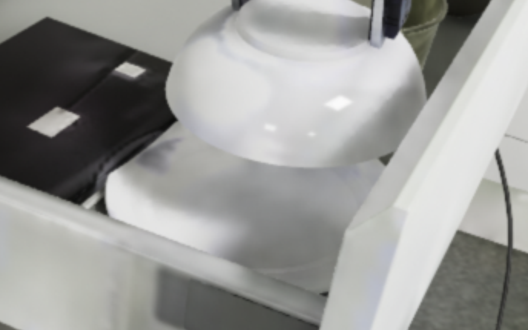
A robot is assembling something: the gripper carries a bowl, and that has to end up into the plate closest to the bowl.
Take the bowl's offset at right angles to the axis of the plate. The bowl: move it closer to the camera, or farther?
Closer
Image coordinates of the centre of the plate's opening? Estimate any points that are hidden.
(255, 193)
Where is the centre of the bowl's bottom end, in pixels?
(294, 92)
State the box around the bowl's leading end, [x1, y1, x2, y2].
[165, 31, 425, 167]
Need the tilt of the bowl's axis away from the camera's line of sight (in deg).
61°
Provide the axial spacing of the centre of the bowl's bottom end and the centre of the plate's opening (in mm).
52 mm
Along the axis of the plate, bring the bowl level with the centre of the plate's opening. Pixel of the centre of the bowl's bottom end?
(280, 176)
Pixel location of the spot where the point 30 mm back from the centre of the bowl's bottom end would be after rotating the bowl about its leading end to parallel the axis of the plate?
(304, 37)
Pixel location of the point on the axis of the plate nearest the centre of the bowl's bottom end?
(268, 108)
